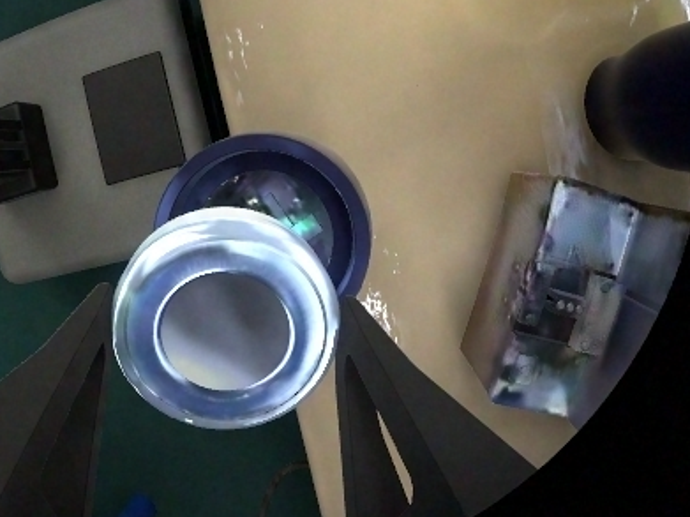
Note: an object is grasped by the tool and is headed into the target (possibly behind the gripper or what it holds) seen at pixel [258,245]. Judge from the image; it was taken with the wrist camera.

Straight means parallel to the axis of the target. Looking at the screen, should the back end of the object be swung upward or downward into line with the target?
upward
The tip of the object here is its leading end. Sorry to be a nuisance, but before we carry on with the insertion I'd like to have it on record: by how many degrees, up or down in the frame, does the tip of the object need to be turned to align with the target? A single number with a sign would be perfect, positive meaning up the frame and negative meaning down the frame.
-6°
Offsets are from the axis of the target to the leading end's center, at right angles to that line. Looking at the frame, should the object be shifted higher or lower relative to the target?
Higher
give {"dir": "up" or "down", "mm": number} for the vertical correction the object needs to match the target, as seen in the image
{"dir": "up", "mm": 14}
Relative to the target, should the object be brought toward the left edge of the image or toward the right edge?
It should be brought toward the right edge.
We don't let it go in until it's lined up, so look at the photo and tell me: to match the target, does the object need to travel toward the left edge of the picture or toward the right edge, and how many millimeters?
Toward the right edge, 6 mm
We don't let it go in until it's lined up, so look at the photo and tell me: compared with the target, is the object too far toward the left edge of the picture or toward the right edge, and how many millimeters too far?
Toward the left edge, 6 mm
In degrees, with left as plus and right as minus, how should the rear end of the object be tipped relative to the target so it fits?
+11°
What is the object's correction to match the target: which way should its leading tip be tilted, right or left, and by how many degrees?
Right, 11 degrees
